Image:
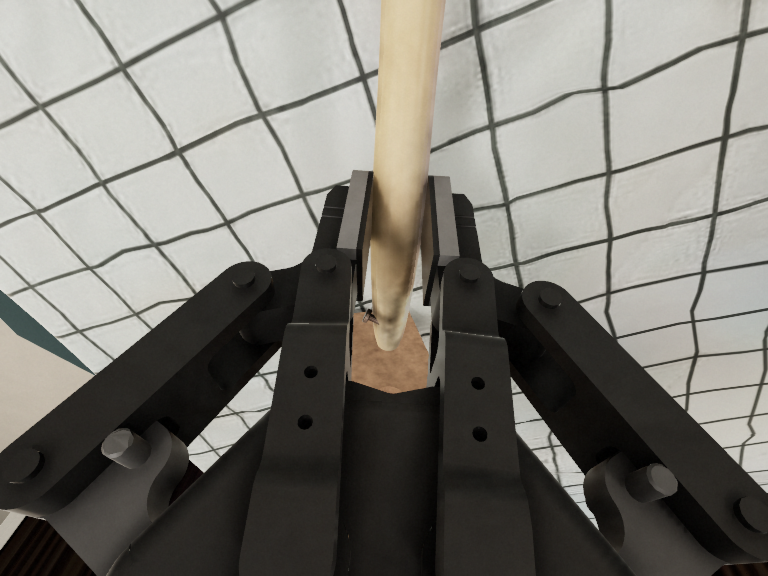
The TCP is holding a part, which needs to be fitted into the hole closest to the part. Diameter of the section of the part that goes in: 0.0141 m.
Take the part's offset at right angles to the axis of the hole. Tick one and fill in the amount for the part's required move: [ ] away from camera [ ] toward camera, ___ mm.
Toward camera, 8 mm
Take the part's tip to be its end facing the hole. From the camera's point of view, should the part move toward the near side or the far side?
Toward the near side.
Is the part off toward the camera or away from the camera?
away from the camera
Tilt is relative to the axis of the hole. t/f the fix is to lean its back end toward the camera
false
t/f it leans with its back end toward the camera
true
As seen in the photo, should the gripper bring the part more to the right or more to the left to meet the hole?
It should bring it more to the right.
